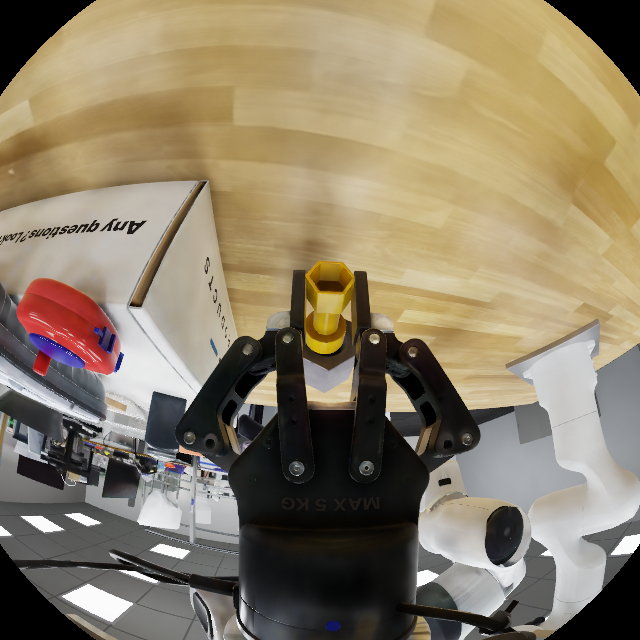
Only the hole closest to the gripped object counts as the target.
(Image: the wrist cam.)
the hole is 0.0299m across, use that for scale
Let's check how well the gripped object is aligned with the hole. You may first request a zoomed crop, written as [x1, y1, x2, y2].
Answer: [260, 270, 380, 390]
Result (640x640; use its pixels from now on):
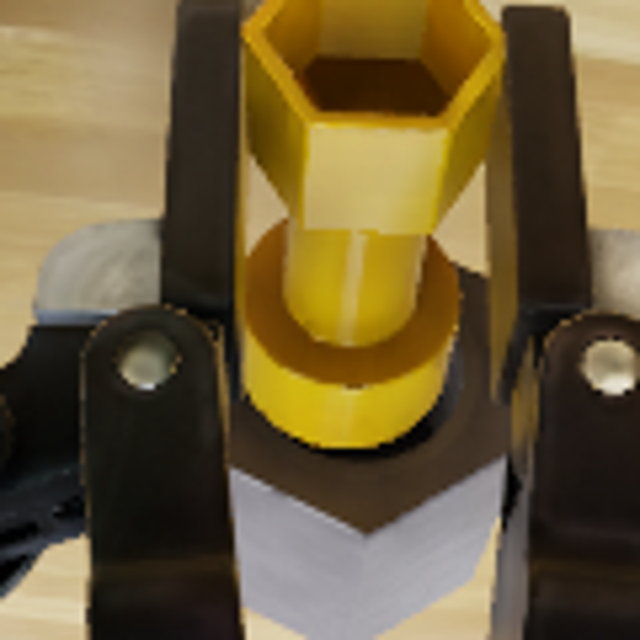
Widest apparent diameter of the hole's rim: 213 px
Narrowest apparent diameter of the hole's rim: 186 px

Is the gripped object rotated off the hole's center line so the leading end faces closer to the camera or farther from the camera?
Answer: Closer

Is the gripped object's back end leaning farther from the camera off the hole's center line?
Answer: Yes
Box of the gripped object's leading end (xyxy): [238, 271, 445, 450]
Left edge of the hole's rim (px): (252, 351)
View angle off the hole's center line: 28.5°
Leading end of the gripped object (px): (342, 357)
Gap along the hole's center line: 2.4 mm

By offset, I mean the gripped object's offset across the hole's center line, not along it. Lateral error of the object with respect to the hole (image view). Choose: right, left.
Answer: Left

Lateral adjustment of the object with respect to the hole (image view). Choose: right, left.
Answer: Right
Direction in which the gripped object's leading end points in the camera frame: [-0.04, 0.56, 0.83]
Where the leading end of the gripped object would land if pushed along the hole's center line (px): (341, 365)
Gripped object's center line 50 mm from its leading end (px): (368, 128)
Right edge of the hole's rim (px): (463, 378)
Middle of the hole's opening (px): (357, 364)
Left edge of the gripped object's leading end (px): (239, 344)
